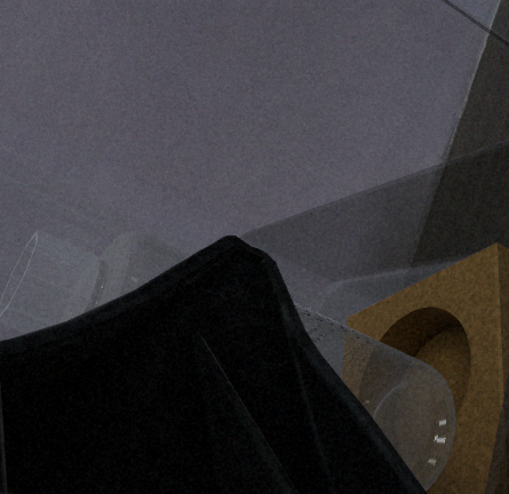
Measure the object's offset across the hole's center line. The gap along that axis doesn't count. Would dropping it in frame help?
No
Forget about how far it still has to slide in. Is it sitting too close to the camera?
Yes
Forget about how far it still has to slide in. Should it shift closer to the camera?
No
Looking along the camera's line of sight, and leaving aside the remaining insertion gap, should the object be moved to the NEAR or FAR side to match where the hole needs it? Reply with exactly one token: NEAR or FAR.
FAR
